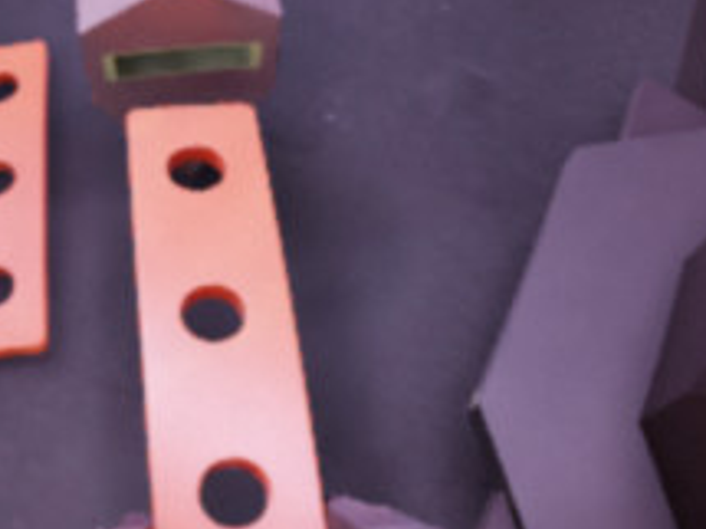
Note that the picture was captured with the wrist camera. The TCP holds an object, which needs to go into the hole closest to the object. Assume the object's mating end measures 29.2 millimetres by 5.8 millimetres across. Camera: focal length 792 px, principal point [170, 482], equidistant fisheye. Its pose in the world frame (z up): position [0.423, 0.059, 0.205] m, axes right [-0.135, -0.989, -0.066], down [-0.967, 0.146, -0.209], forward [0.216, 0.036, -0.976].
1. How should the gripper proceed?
Swing the object's back end 4° further from the camera, pivoting on its leading end. Twist it 3° anticlockwise, as seen from its back end. Move the object 4.1 mm nearer to the camera. Then push it straight in.
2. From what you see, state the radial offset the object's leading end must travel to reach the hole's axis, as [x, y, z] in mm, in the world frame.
[0.0, 0.0, 4.1]
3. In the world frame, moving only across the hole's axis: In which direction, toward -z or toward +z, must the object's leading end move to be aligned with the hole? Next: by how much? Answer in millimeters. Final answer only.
+z, 4.1 mm
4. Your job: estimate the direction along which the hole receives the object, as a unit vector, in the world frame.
[1.00, -0.05, 0.00]
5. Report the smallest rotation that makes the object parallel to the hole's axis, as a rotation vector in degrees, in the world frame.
[0, -4, 0]
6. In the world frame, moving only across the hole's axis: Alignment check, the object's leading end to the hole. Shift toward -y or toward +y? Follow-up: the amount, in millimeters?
0.0 mm
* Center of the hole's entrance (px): [183, 60]
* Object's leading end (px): [189, 113]
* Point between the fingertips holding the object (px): [236, 513]
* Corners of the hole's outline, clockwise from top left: [113, 56], [250, 43], [249, 66], [117, 78]
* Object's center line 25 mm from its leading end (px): [200, 198]
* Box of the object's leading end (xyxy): [127, 102, 251, 125]
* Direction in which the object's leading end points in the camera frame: [-0.08, -0.96, 0.27]
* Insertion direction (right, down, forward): [-0.09, -0.97, 0.21]
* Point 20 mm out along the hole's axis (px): [191, 124]
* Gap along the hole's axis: 13.3 mm
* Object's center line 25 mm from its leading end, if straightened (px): [201, 202]
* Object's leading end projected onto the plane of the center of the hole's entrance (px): [184, 71]
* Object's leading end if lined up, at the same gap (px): [188, 102]
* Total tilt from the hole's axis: 4°
